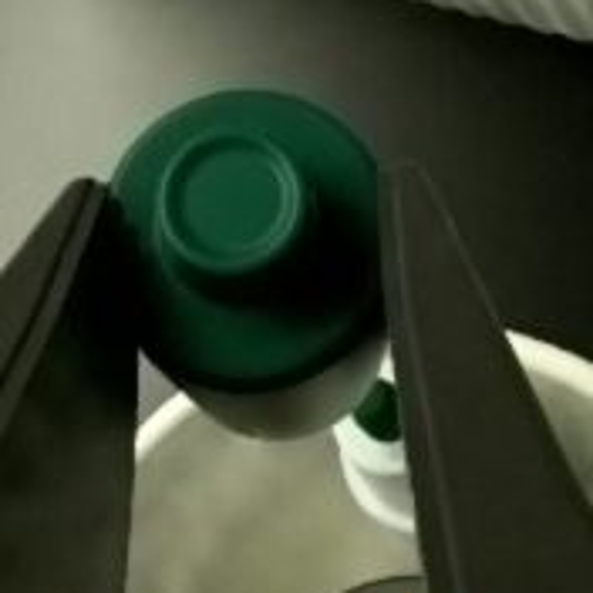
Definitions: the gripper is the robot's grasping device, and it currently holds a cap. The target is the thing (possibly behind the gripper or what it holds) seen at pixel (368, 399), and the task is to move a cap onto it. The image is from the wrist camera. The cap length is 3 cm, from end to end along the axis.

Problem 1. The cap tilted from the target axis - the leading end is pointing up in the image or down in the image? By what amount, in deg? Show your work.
Leading end at (276,325)
20 mm back along its center line: (245,242)
If it were straight, that would be at (189,275)
The difference has a component of 29.5 px up in the image
At about 15.41 px/mm, that's 29.5 / 15.41 = 1.9 mm
Its tail end leans asin(1.9 / 20) = 5° that way, so its leading end points down in the image
So: Down, 5°

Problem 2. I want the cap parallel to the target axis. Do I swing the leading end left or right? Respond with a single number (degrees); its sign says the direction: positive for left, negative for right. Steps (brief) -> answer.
Leading end at (276,325)
20 mm back along its center line: (245,242)
If it were straight, that would be at (189,275)
The difference has a component of 54.9 px right
At about 14.42 px/mm, that's 54.9 / 14.42 = 3.8 mm
Its tail end leans asin(3.8 / 20) = 11° that way, so its leading end points left
So: -11

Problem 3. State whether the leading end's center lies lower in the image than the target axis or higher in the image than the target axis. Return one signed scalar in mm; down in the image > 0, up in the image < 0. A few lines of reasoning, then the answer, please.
Leading end at (276,325), target at (368,399)
Gap along the axis ≈ 31.5 mm
Pushed straight on, it lands at (373,381)
Its miss has a component of 17.3 px up in the image
Scale that way ≈ 11.26 px/mm
Offset = 17.3 / 11.26 = 1.5 mm
So: -1.5
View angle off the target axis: 15°
